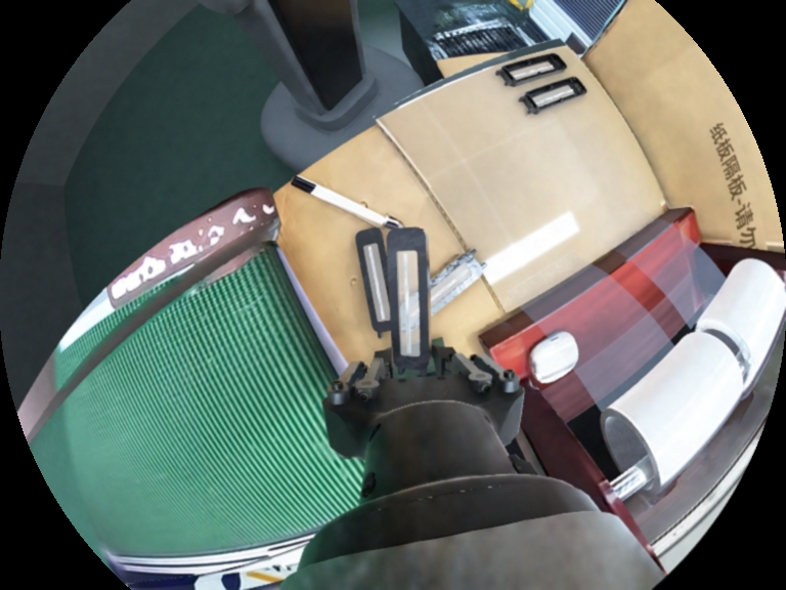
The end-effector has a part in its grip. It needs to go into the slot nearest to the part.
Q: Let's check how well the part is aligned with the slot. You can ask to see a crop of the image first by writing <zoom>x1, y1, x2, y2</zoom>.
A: <zoom>310, 220, 500, 410</zoom>
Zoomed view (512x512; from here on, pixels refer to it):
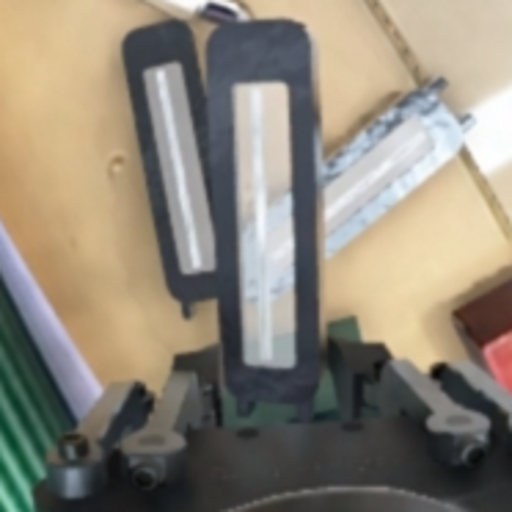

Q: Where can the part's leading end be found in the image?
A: [275, 415]

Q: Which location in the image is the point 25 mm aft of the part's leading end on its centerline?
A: [273, 342]

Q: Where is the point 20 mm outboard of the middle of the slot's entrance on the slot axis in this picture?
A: [278, 371]

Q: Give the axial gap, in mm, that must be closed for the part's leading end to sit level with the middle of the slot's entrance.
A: 3.9 mm

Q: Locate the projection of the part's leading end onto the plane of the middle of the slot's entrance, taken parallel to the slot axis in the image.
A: [279, 425]

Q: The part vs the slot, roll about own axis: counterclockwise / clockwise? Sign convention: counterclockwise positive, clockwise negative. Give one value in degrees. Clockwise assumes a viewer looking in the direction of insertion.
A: -11.3

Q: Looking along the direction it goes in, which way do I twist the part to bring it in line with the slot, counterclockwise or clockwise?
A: Twist it 11.3° counterclockwise.

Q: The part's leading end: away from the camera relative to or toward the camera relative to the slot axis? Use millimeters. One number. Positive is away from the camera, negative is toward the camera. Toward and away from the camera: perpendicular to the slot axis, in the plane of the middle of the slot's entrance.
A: +4.7

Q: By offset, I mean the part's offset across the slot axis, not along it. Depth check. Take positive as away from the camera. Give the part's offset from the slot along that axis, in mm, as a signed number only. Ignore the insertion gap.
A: +4.7

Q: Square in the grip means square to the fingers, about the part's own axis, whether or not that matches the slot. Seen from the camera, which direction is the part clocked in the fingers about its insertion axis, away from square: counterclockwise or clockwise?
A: clockwise

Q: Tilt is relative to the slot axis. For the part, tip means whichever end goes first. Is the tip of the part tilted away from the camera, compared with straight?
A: Yes

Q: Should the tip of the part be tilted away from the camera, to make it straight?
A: No

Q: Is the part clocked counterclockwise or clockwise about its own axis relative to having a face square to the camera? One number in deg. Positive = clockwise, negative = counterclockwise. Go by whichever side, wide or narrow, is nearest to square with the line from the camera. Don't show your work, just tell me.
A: +14.8
